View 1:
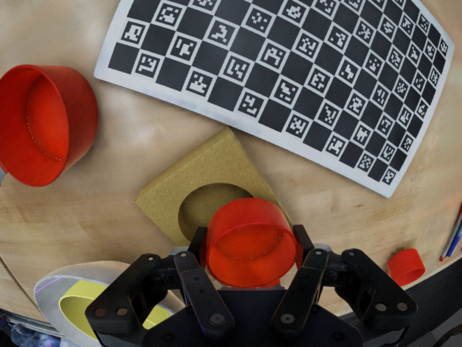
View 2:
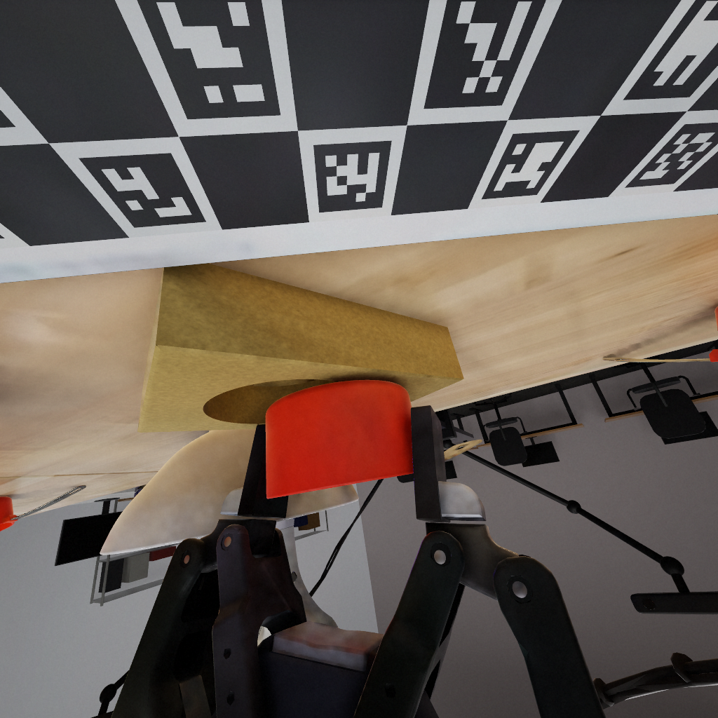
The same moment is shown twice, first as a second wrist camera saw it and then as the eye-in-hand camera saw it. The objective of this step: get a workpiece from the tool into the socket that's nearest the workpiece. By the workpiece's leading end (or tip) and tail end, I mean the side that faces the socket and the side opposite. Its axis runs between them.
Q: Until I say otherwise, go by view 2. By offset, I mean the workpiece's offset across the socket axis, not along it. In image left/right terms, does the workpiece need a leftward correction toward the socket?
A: Yes
